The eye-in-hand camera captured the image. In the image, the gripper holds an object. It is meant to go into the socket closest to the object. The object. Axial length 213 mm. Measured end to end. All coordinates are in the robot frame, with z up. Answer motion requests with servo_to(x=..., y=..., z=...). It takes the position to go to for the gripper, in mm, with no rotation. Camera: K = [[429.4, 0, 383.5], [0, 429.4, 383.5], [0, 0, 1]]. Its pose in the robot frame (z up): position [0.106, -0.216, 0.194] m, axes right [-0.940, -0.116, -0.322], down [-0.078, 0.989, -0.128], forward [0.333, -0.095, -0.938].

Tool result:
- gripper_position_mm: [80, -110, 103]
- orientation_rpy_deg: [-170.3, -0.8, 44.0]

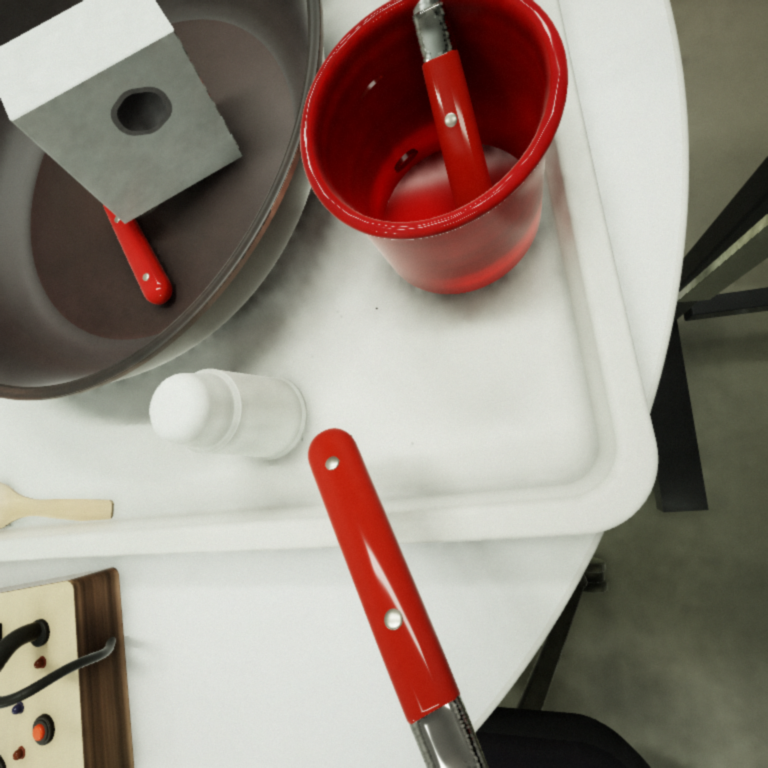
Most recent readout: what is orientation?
[-170.3, -0.8, 44.0]

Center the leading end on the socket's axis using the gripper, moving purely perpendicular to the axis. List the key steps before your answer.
Now at [80, -110, 103]
Move by [1, 1, -2]
x: 80 + 1 = 81
y: -110 + 1 = -109
z: 103 - 2 = 101
Answer: servo_to(x=81, y=-109, z=101)

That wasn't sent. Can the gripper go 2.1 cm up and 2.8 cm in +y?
servo_to(x=80, y=-82, z=124)
